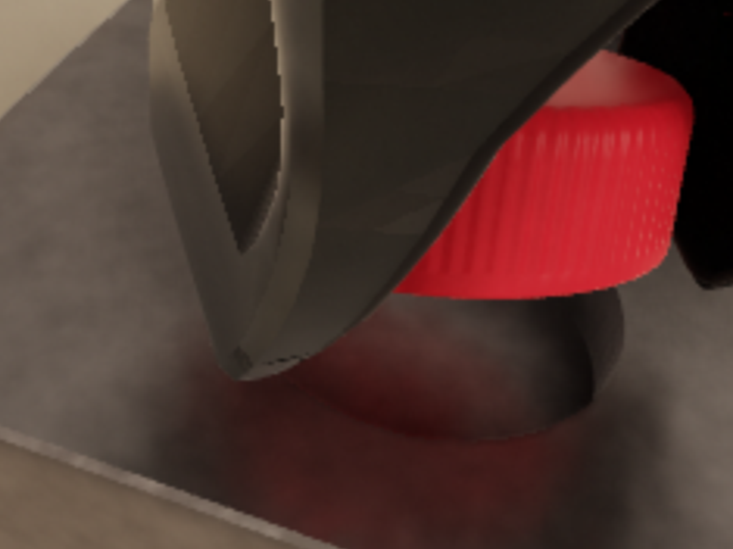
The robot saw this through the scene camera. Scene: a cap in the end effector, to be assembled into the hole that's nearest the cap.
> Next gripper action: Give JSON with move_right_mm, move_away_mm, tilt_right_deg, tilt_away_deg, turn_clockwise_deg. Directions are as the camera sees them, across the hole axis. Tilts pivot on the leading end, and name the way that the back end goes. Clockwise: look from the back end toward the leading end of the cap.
{"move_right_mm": 0.1, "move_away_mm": 1.6, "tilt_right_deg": 13, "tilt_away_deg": -19, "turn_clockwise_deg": 0}

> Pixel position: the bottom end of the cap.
[456, 219]

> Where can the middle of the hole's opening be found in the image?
[434, 284]

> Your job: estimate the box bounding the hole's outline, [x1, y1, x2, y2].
[232, 158, 624, 441]

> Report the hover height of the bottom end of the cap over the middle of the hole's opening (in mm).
7.8 mm

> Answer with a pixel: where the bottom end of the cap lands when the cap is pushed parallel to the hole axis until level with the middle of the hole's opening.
[427, 297]
